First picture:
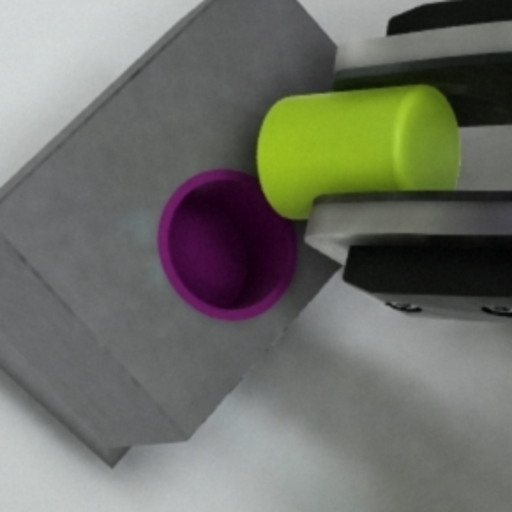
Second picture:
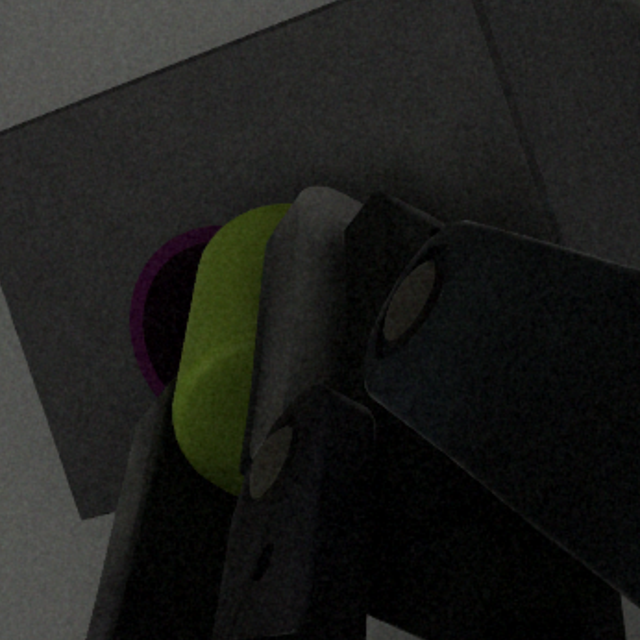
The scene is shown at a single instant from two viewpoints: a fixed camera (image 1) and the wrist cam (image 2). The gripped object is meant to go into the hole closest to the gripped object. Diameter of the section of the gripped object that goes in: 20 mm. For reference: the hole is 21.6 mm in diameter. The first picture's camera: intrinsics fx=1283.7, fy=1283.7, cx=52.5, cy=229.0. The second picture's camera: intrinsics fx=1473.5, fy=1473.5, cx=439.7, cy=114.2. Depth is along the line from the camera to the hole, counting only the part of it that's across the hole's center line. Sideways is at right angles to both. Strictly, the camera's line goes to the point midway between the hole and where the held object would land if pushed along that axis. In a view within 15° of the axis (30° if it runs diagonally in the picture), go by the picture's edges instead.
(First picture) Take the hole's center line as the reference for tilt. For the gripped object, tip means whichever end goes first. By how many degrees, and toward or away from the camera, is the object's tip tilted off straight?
22 degrees, toward the camera.
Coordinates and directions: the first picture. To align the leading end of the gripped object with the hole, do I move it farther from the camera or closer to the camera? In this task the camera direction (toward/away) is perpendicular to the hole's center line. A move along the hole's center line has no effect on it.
closer
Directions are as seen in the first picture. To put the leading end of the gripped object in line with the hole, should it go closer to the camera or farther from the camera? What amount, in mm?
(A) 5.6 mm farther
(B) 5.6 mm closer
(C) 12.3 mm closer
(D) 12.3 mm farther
C
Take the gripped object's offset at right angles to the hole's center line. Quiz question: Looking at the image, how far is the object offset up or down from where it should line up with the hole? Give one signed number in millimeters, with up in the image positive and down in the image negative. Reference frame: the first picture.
+8.6 mm
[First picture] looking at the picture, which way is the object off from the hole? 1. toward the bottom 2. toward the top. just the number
2
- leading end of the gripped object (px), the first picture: (291, 158)
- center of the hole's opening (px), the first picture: (228, 244)
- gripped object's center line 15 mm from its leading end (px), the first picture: (375, 155)
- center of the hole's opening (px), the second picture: (226, 333)
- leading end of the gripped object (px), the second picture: (292, 283)
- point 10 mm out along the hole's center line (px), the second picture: (180, 357)
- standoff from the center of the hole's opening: 7.9 mm
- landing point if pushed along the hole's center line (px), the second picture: (324, 266)
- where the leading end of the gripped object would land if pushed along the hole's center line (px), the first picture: (267, 169)
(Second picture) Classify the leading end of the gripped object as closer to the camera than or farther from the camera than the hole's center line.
closer
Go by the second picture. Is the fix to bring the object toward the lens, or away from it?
Away from the lens, 14.9 mm.
